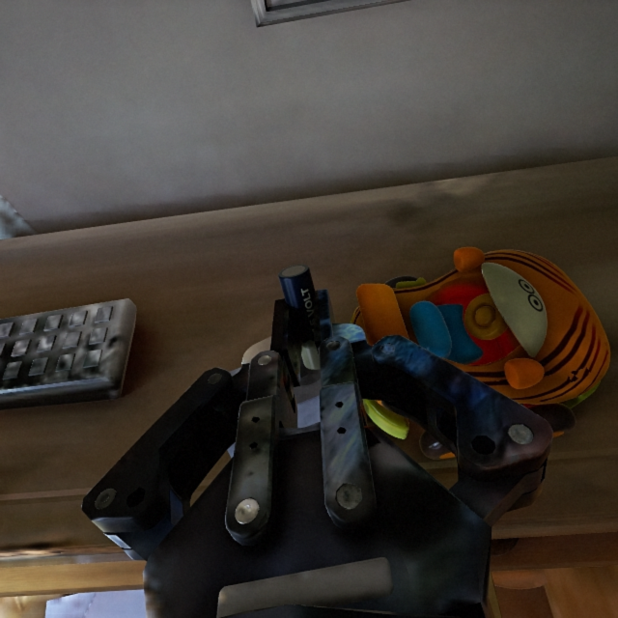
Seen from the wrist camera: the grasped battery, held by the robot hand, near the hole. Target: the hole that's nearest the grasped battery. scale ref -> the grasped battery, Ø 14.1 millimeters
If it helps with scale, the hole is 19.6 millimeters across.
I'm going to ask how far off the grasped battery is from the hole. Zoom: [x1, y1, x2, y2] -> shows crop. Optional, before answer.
[260, 270, 410, 420]
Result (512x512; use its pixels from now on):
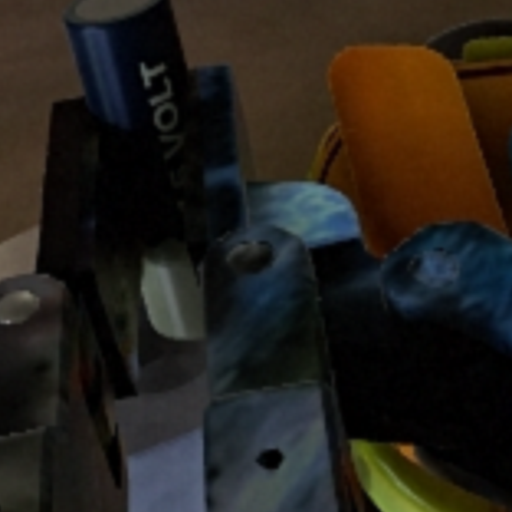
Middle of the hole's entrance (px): (157,345)
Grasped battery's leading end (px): (200,317)
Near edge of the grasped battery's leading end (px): (208,344)
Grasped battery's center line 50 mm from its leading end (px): (115,4)
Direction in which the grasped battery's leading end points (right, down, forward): [0.23, 0.86, 0.45]
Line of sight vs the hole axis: 49 degrees
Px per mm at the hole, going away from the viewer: 4.5
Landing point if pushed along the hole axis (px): (203,330)
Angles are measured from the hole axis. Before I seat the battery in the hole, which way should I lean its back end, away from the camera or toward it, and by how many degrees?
Toward the camera, by 5 degrees.
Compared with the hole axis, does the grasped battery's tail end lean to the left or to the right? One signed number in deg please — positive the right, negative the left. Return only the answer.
0
